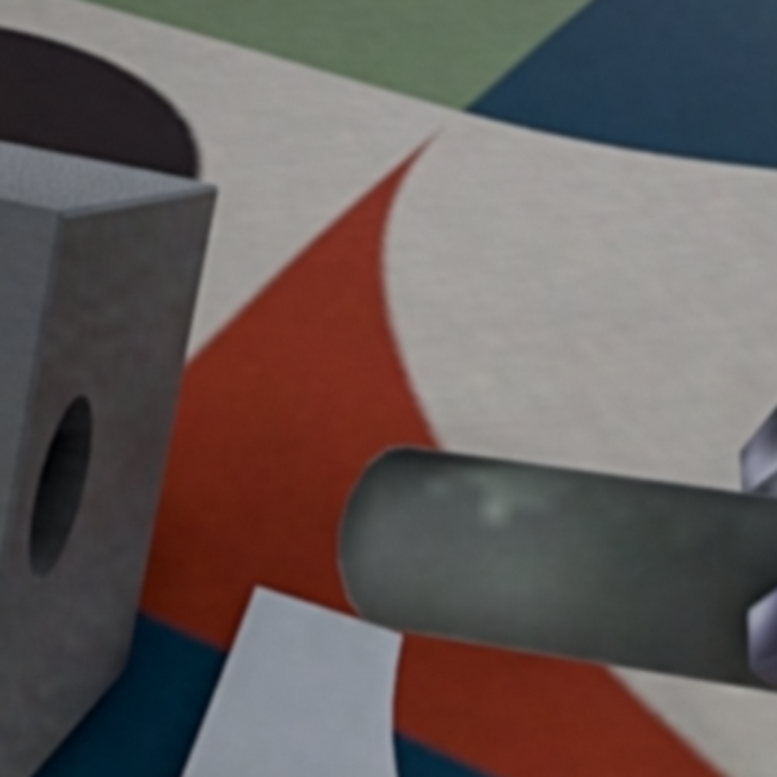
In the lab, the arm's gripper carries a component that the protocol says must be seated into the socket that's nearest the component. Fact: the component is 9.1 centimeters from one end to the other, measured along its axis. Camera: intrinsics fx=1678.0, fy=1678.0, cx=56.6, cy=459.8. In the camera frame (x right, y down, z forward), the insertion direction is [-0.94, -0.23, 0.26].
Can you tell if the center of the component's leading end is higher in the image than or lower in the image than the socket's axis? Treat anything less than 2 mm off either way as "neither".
higher
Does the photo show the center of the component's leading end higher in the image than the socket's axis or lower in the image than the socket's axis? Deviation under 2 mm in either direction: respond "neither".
higher
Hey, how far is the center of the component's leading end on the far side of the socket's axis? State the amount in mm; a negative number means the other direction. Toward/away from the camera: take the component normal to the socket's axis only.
+1.5
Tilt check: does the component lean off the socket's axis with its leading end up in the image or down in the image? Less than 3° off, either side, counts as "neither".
down
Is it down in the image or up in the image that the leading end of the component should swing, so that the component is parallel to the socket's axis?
up
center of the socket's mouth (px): (61, 487)
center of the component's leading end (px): (340, 529)
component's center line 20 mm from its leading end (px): (576, 564)
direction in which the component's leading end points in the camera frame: [-0.95, -0.14, 0.26]
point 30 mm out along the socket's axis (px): (389, 570)
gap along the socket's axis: 24.9 mm
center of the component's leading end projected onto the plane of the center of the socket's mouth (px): (72, 462)
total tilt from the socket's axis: 5°
